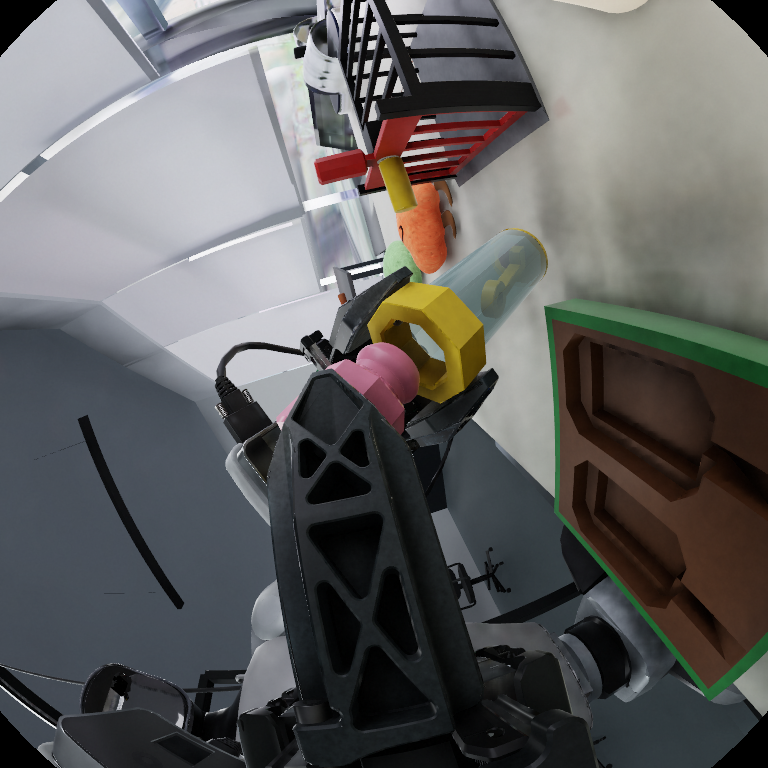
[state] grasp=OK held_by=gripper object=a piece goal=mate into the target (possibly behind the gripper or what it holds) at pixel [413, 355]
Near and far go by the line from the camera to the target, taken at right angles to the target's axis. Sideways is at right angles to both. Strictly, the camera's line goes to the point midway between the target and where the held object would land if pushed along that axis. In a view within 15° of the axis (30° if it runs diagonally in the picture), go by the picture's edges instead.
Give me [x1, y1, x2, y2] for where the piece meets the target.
[340, 280, 500, 440]
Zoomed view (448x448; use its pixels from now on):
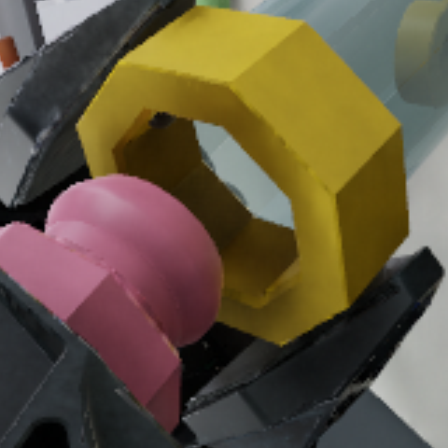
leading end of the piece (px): (154, 240)
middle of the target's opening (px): (204, 211)
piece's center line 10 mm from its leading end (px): (100, 299)
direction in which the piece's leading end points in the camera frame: [0.58, -0.65, 0.49]
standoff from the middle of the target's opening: 3.8 mm
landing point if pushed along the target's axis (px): (175, 221)
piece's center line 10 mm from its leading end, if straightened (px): (95, 294)
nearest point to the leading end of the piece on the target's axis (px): (182, 231)
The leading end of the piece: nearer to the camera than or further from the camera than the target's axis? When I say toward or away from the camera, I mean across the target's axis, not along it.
further
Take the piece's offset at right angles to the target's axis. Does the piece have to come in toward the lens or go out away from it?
in
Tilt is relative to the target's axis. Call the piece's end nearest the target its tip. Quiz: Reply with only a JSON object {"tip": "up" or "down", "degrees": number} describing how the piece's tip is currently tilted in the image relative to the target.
{"tip": "up", "degrees": 4.5}
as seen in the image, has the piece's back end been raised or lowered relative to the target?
it's been lowered.
